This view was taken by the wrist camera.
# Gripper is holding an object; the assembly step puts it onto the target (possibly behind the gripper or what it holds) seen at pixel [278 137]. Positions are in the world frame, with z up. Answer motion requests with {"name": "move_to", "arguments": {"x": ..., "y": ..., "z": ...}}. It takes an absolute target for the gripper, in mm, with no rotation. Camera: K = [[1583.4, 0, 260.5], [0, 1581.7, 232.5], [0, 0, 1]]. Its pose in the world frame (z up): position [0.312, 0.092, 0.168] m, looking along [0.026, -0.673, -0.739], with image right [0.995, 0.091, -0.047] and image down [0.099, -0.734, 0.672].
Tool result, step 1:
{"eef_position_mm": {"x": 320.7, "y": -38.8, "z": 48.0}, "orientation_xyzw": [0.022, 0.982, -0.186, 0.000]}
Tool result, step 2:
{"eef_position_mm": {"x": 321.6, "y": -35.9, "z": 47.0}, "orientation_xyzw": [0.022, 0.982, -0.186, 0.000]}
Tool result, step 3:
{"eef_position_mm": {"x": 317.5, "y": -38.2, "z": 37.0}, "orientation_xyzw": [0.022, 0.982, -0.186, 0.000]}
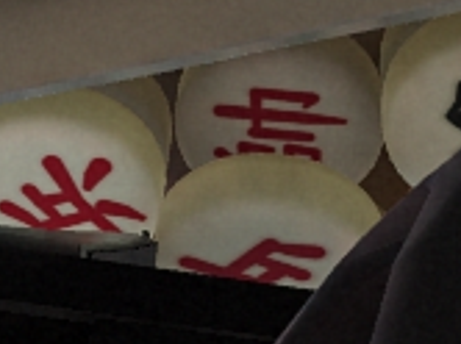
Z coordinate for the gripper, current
37.0
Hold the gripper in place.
{"name": "move_to", "arguments": {"x": 317.5, "y": -38.2, "z": 37.0}}
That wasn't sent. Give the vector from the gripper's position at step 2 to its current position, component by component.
{"x": -4.1, "y": -2.3, "z": -10.0}
